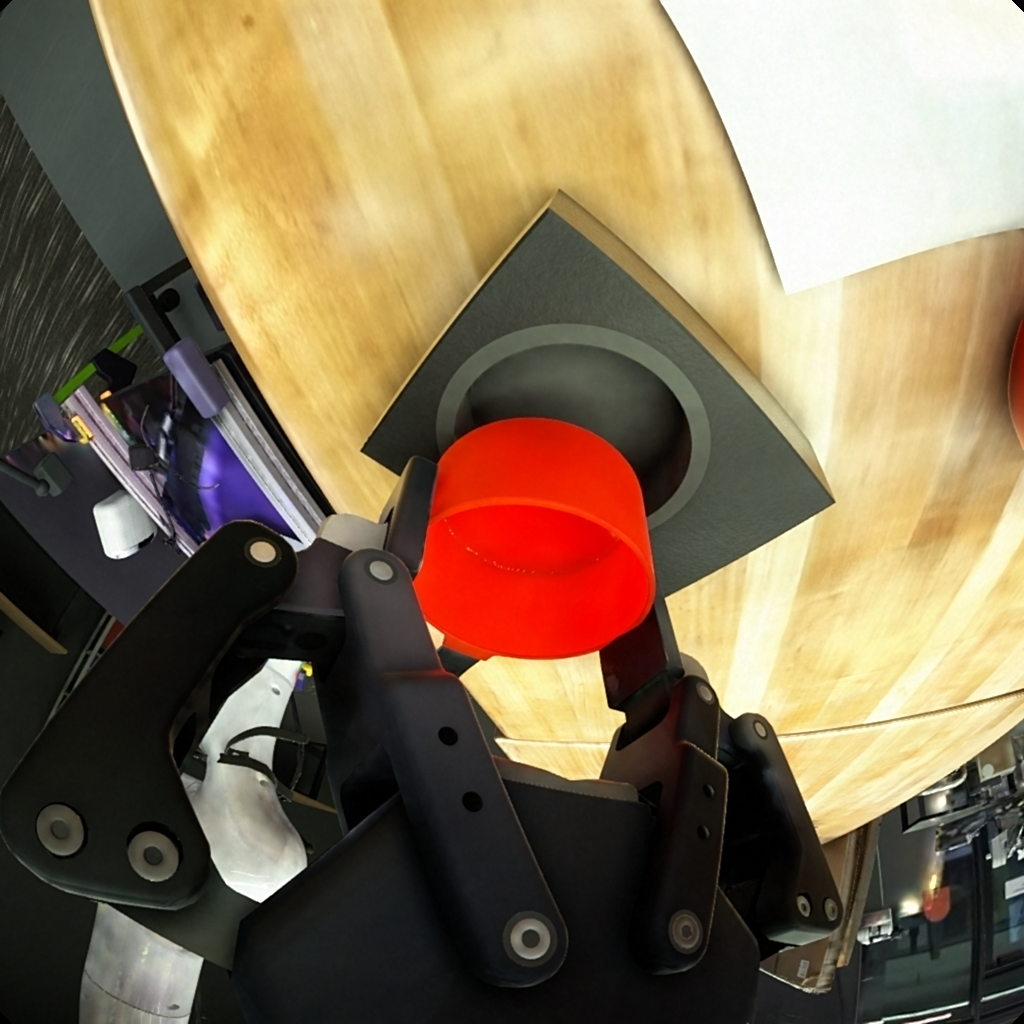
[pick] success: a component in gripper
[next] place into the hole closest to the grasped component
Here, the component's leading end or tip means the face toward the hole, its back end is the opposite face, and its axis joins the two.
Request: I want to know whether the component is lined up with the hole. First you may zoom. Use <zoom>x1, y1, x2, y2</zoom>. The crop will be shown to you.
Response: <zoom>360, 260, 860, 760</zoom>
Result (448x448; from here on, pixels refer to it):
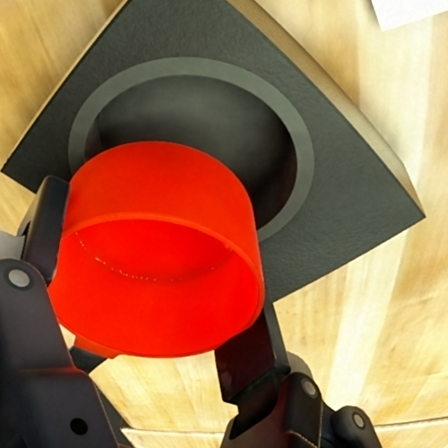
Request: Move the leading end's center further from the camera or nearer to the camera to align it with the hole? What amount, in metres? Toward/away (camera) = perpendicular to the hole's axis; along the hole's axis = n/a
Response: Nearer, 0.0156 m
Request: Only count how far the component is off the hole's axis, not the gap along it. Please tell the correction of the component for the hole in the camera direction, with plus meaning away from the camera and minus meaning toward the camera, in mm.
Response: -15.6 mm
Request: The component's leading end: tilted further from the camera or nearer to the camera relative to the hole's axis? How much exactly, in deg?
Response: Further, 2.5 degrees
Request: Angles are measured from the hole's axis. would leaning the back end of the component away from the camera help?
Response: yes
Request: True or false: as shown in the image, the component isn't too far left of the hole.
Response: False
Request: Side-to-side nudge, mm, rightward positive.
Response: 7.6 mm
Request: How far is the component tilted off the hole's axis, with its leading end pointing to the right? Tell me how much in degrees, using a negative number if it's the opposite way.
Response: -2.6
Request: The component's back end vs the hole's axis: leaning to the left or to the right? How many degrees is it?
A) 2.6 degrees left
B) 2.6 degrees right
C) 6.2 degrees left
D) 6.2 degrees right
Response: B
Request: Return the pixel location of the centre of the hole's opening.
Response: [189, 172]
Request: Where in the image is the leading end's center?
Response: [157, 218]
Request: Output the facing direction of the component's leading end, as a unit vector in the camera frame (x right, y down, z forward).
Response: [0.12, -0.68, 0.72]
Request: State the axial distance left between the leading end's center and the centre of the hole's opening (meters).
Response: 0.0059 m
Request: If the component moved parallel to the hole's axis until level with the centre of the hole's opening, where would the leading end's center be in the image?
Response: [159, 205]
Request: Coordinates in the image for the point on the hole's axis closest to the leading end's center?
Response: [187, 185]
